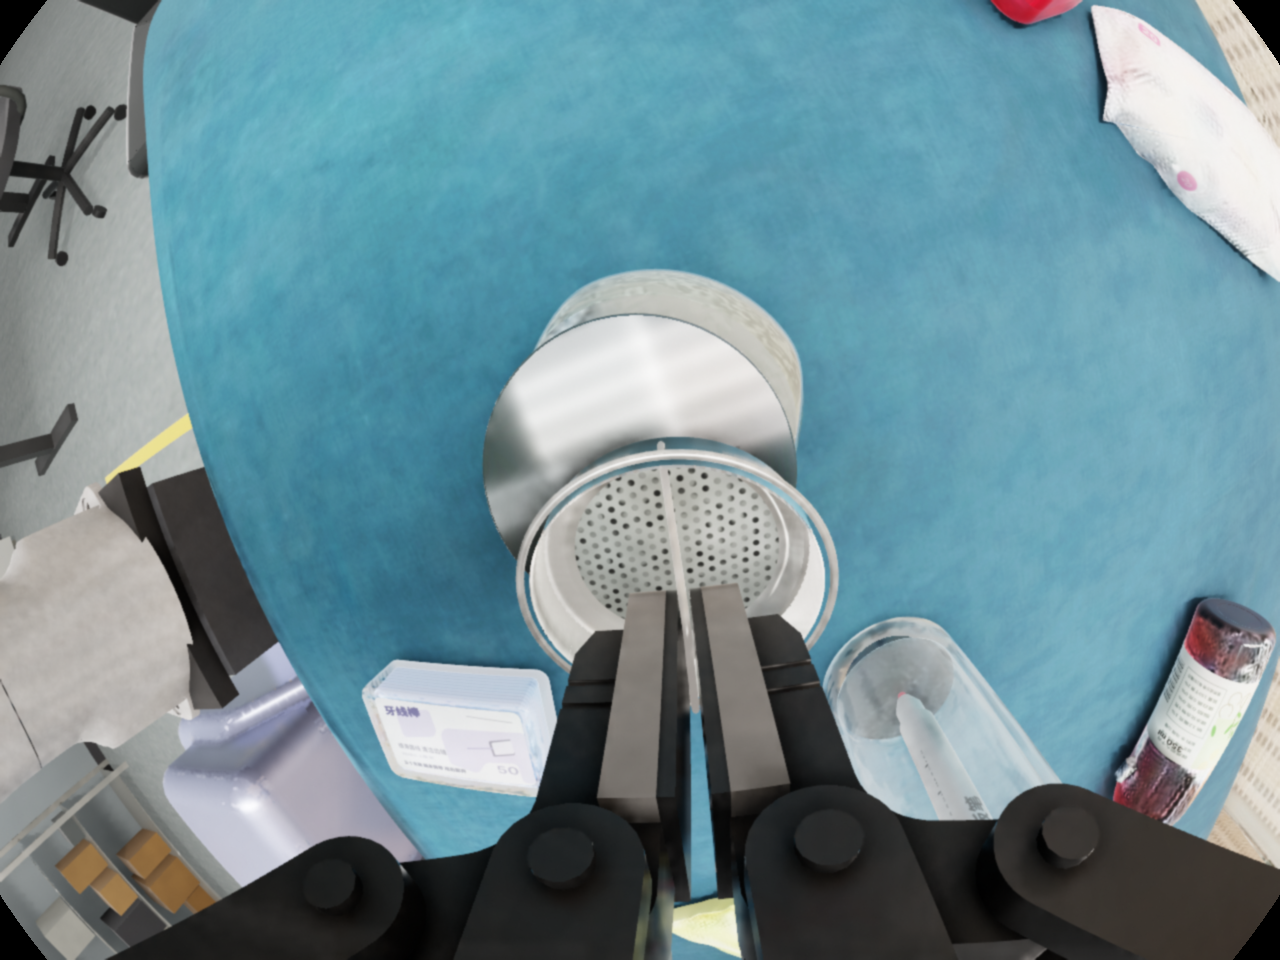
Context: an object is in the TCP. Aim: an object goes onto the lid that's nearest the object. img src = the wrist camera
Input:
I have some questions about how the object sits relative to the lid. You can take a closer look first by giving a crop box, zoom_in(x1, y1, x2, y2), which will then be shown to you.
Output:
zoom_in(340, 290, 1010, 960)
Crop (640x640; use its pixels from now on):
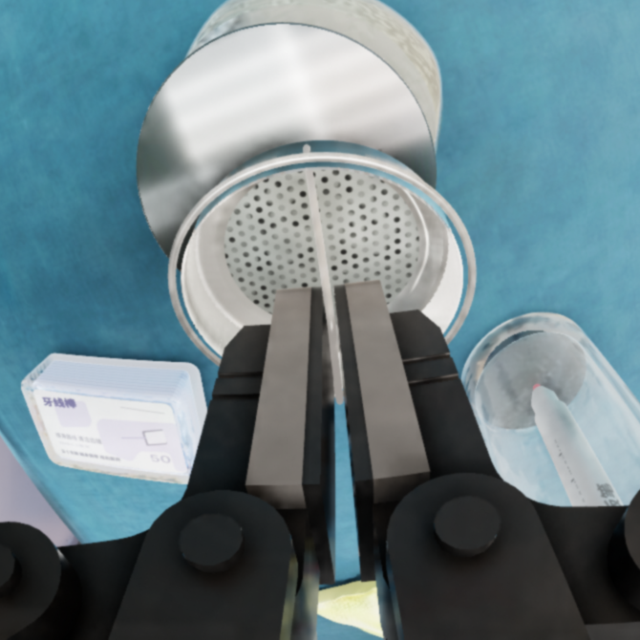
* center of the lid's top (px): (281, 179)
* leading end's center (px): (321, 252)
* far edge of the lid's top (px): (250, 313)
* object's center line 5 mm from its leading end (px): (322, 268)
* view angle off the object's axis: 34 degrees
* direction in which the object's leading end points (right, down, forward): [0.05, -0.44, 0.90]
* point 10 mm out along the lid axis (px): (275, 192)
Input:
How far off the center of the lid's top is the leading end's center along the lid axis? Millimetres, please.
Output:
Hard to tell from nearly end-on: roughly 5 to 16 mm. A side view would settle it.
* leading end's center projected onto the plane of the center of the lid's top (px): (323, 230)
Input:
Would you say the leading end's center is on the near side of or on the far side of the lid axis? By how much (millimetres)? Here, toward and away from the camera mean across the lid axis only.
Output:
far side, 8.4 mm
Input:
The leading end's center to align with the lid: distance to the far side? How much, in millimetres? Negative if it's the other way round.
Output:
-8.4
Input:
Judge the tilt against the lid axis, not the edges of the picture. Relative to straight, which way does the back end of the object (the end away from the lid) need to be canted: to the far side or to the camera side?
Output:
Camera side
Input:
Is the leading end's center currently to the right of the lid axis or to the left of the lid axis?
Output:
right
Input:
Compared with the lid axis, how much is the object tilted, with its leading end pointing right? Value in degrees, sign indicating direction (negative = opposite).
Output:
-5
